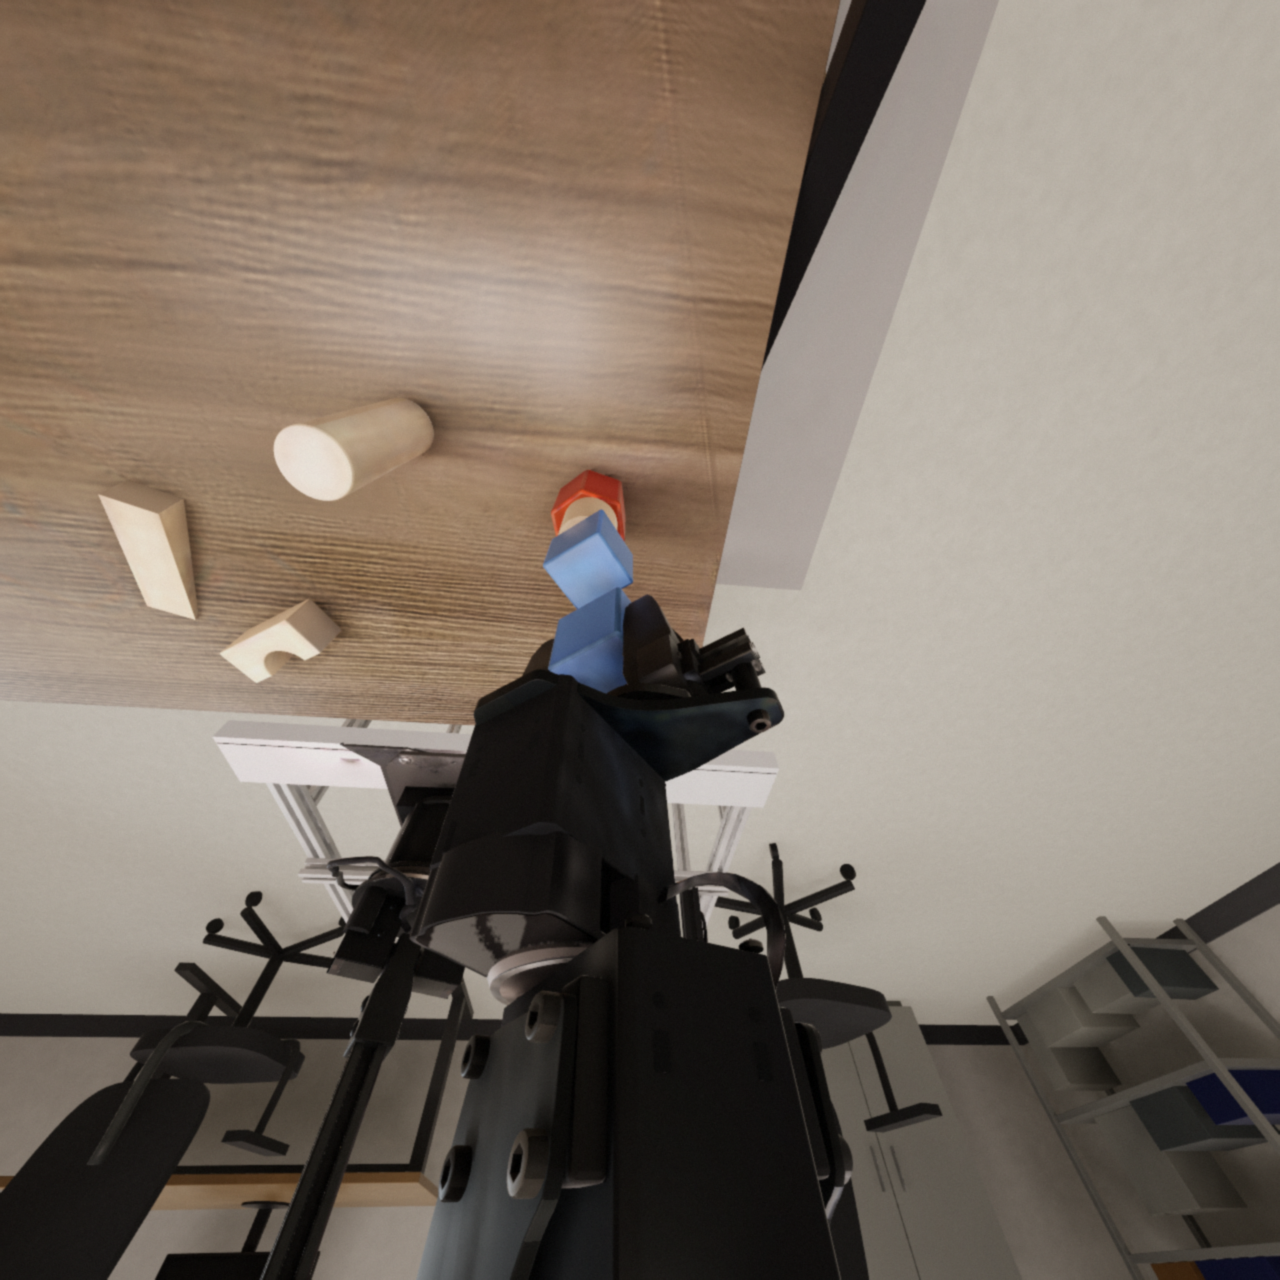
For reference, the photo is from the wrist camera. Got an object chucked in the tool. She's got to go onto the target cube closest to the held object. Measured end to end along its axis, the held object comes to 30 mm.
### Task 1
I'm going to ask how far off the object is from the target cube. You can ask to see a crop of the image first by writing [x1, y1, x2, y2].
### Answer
[480, 460, 730, 710]
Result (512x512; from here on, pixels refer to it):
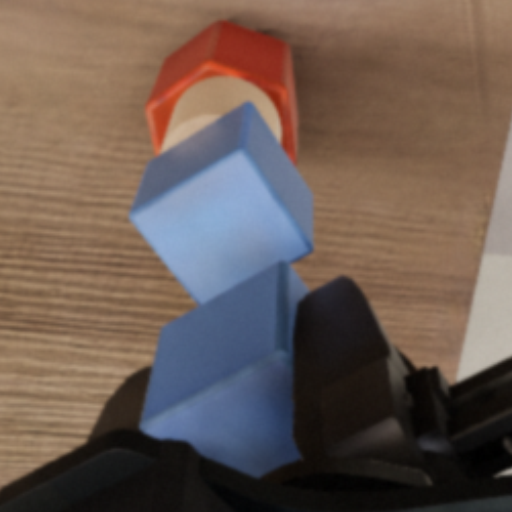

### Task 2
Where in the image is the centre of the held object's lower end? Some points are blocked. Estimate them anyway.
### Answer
[263, 345]

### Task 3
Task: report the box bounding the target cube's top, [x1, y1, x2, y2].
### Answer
[124, 145, 316, 314]

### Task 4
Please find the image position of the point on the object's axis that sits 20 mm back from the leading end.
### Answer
[260, 410]

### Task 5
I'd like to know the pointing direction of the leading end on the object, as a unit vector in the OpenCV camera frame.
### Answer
[-0.02, -0.59, 0.81]

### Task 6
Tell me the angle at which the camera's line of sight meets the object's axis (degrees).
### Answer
35

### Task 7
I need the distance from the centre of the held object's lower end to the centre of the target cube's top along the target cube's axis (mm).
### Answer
27.7

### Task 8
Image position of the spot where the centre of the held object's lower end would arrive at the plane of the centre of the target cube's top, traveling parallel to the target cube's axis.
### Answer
[268, 275]

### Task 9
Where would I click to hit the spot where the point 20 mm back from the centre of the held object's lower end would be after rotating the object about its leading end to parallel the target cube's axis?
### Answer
[259, 408]

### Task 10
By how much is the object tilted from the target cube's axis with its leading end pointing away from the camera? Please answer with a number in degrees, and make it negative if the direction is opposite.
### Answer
-1

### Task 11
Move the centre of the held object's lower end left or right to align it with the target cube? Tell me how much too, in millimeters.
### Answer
10.9 mm left

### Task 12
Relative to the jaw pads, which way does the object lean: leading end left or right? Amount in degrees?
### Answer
0°

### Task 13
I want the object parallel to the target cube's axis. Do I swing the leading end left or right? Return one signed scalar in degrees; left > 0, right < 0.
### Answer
-1

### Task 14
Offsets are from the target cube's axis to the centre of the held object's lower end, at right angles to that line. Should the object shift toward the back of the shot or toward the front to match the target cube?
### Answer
Toward the front

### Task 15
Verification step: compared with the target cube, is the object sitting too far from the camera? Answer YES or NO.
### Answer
YES
